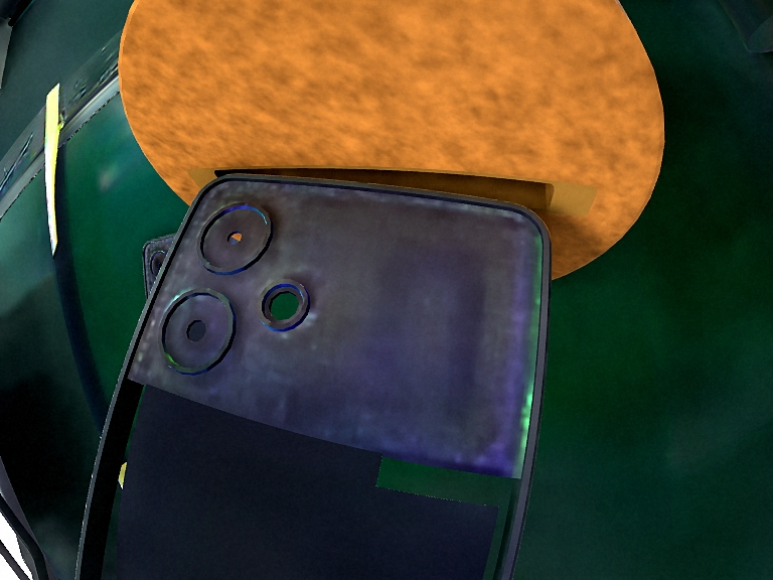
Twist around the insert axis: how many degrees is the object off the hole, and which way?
4°, clockwise
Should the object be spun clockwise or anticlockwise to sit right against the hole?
anticlockwise
